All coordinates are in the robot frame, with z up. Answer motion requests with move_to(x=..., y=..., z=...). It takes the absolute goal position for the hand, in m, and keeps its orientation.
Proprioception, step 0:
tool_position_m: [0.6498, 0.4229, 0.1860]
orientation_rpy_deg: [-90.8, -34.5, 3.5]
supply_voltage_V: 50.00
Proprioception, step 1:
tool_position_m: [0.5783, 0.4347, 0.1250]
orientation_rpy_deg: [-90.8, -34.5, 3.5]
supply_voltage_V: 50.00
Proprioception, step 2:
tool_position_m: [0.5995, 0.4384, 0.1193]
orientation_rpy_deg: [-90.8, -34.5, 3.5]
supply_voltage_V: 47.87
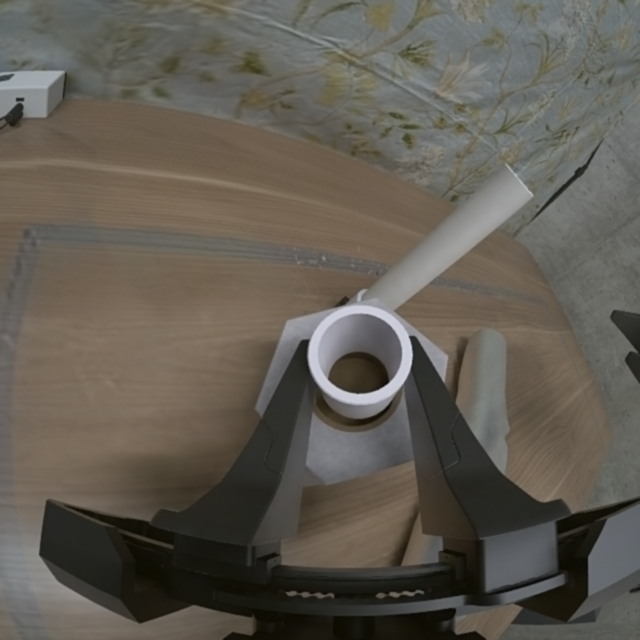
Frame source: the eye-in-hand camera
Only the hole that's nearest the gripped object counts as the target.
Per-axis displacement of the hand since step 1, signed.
[0.0212, 0.0037, -0.0057]

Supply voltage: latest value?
47.87 V

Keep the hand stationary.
move_to(x=0.5995, y=0.4384, z=0.1193)
